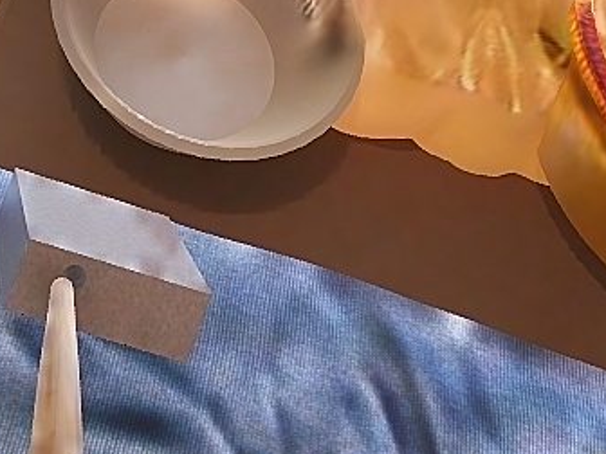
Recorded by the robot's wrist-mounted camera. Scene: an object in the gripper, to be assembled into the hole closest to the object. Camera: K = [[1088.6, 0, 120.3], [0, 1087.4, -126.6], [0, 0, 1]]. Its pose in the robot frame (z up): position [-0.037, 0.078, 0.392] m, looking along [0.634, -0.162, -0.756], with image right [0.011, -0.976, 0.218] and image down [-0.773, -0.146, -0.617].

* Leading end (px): (61,288)
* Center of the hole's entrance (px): (74,277)
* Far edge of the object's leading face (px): (64,299)
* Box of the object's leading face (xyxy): [51, 276, 72, 299]
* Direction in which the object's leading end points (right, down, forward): [-0.05, 0.22, 0.98]
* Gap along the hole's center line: 0.007 m
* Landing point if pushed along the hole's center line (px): (59,277)

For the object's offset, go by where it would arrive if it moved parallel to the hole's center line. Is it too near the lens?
Yes

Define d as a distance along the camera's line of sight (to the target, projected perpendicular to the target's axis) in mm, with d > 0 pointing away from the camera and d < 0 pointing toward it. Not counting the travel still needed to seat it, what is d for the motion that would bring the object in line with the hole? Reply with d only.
1

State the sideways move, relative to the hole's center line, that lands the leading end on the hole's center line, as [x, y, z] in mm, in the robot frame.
[0.2, -4.0, 0.2]

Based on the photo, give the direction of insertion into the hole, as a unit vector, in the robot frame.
[0.66, 0.00, -0.75]

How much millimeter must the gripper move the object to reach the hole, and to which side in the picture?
4 mm to the right

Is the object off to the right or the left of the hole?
It's off to the left.

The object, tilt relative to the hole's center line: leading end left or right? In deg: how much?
2° right

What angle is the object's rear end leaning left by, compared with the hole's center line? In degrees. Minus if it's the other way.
2

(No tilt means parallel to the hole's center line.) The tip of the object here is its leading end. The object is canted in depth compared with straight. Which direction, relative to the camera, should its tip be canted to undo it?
Toward the camera

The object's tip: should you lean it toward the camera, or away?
toward
